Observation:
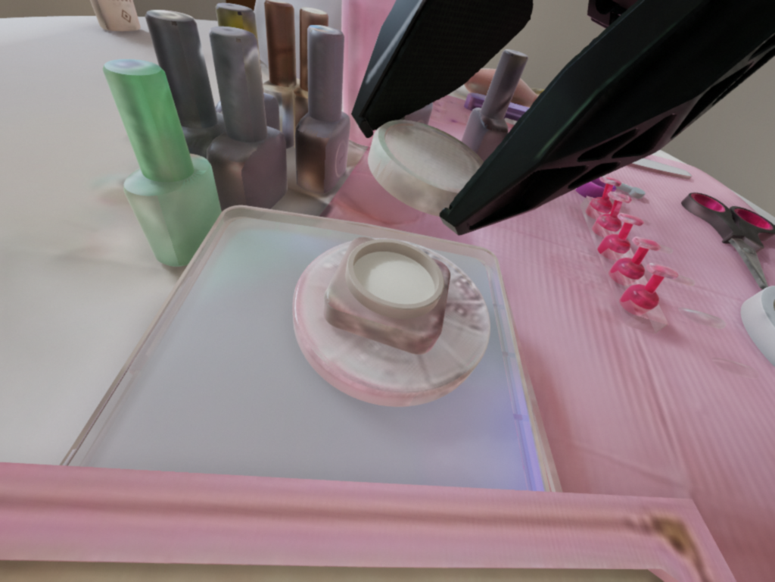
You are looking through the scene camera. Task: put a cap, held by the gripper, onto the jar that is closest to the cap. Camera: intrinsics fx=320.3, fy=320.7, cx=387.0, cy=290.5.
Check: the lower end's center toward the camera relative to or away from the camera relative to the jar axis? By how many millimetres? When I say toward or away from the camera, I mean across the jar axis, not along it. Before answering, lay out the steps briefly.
Lower end at (425, 177), jar at (396, 270)
Gap along the axis ≈ 17.6 mm
Pushed straight on, it lands at (409, 231)
Its miss has a component of 40.9 px away from the camera
Scale that way ≈ 2.28 px/mm
Offset = 40.9 / 2.28 = 17.9 mm
So: 17.9 mm away

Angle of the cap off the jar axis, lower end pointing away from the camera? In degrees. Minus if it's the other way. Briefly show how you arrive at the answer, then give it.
If it were straight, the cap would be seen about 64° from end-on
It's seen about 62° from end-on
Its top leans 64 - 62 = 2° toward the camera, so its lower end points away from the camera
So: 2

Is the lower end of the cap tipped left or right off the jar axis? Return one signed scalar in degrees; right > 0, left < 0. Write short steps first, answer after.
Lower end at (425, 177)
10 mm back along its center line: (442, 140)
If it were straight, that would be at (436, 137)
The difference has a component of 5.9 px right
At about 4.26 px/mm, that's 5.9 / 4.26 = 1.4 mm
Its top leans asin(1.4 / 10) = 8° that way, so its lower end points left
So: -8

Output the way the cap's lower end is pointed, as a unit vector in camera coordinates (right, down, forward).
[-0.30, 0.59, 0.75]
